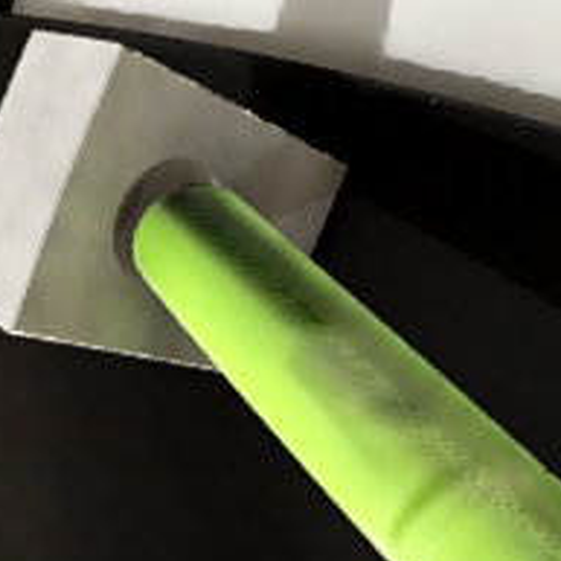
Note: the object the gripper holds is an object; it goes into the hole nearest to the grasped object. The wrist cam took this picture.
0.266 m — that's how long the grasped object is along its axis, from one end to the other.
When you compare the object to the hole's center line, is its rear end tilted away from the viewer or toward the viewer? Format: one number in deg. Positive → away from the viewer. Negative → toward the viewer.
-5
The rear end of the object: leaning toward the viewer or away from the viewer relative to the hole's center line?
toward
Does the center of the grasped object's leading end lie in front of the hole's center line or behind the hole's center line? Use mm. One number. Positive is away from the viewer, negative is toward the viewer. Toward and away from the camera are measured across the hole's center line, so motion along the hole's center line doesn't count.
1.4
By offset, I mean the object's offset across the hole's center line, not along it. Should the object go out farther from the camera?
No
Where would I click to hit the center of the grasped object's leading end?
(183,233)
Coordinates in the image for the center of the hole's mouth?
(169,222)
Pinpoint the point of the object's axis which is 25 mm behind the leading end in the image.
(264,314)
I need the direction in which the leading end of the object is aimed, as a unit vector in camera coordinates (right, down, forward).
[-0.58, -0.60, 0.55]
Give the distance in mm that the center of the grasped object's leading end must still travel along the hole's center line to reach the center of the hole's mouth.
2.5 mm
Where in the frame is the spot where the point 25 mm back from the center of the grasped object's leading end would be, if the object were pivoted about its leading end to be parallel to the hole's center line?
(293,283)
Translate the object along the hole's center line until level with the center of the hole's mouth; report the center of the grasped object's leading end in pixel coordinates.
(174,228)
